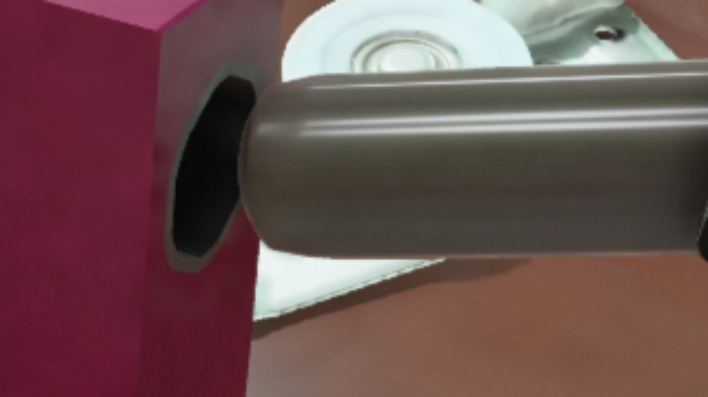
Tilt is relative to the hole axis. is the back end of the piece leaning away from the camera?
no

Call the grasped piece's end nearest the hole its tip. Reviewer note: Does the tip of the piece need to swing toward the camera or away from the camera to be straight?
The tip needs to swing 4° toward the camera.

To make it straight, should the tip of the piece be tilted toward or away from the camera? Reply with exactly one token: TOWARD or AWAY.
TOWARD

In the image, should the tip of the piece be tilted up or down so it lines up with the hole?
up

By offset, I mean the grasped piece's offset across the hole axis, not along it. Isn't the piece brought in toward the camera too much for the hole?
Yes

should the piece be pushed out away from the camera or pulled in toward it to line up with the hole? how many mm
pushed out away from the camera, 4 mm

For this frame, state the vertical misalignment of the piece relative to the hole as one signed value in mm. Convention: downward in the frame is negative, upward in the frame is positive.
+1 mm

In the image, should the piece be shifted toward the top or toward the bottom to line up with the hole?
Toward the bottom

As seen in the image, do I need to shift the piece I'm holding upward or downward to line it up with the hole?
downward
